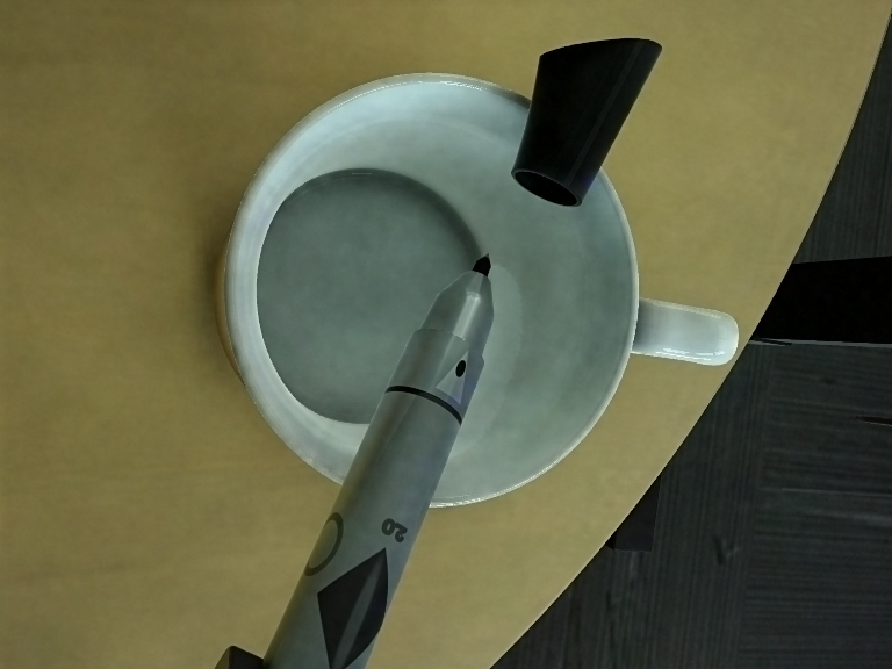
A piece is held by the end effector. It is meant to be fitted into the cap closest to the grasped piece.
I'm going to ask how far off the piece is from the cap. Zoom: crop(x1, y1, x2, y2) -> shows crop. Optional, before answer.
crop(340, 100, 640, 400)
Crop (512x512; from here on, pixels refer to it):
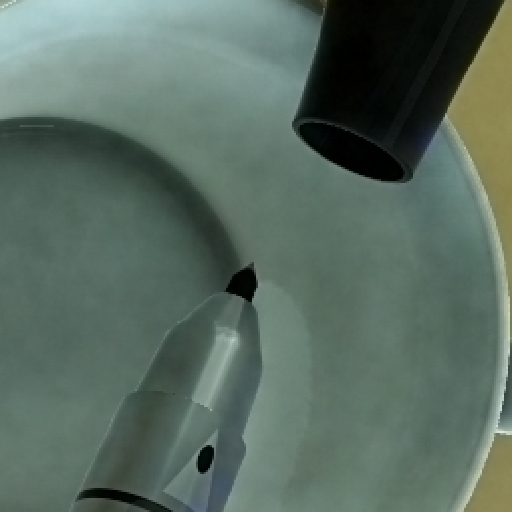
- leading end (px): (253, 261)
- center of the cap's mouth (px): (351, 151)
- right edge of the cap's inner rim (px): (403, 176)
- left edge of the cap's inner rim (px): (299, 125)
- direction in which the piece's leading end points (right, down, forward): [0.35, -0.82, 0.46]
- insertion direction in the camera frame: [0.44, -0.89, 0.10]
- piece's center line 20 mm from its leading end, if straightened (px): (177, 412)
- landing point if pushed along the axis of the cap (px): (320, 126)
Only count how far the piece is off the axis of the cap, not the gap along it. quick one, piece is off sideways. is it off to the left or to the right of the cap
to the left
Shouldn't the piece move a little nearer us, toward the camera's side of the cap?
No
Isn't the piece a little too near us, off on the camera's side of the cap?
Yes
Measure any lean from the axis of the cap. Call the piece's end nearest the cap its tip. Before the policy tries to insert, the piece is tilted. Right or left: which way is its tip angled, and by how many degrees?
Left, 3 degrees
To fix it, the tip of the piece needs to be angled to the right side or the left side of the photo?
It needs to be angled to the right side.
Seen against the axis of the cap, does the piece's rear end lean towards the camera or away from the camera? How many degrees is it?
22° towards
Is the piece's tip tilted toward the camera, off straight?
No.
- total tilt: 22°
